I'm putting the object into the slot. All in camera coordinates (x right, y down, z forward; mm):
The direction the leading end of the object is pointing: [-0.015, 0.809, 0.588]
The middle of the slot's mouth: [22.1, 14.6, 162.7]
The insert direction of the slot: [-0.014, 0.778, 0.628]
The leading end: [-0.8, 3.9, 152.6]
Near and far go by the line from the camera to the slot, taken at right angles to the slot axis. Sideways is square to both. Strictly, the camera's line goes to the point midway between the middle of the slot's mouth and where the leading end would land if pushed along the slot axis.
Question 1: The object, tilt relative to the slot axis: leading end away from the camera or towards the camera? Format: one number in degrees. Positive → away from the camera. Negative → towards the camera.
-3
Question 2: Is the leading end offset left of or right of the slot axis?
Left
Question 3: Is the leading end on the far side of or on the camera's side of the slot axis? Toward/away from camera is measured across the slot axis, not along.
Camera's side
